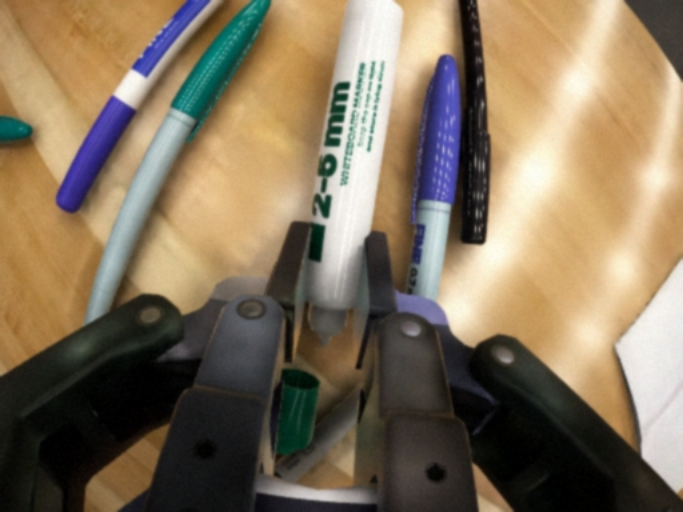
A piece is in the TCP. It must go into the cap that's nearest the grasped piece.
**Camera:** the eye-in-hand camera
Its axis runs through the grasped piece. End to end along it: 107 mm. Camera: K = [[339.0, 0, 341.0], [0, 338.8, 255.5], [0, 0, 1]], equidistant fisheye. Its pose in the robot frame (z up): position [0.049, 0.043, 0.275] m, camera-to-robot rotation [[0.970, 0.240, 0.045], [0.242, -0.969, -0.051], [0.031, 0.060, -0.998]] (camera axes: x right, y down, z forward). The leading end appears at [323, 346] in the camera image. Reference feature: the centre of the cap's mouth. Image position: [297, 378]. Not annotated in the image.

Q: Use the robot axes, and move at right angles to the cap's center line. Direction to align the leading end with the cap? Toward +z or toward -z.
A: +z
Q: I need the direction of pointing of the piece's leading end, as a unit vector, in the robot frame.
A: [0.10, -0.99, -0.13]
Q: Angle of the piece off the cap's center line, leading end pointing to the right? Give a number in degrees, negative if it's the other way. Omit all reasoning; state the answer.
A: 5
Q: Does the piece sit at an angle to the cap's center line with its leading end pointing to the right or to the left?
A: right
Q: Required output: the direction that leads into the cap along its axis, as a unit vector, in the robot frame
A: [0.00, -1.00, 0.00]
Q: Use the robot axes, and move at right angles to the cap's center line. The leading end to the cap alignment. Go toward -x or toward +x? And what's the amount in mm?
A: -x, 6 mm
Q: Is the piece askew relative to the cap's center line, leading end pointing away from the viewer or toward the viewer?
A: away
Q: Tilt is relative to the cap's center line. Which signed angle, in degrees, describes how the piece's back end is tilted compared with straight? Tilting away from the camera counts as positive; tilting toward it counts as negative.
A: -8°
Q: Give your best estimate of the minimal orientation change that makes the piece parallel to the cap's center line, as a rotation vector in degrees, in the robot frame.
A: [-7, 0, -6]
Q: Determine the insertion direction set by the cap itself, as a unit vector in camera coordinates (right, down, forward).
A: [-0.24, 0.97, 0.06]
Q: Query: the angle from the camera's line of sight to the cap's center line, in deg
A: 65°
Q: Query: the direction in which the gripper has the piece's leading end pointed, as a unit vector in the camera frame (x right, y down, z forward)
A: [-0.15, 0.97, 0.19]
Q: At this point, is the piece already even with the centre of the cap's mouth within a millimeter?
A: no
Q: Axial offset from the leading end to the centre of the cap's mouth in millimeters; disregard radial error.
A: 12 mm
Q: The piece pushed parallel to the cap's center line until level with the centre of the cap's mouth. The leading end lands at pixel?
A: [315, 378]
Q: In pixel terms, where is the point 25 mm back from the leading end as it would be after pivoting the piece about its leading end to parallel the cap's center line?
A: [343, 269]
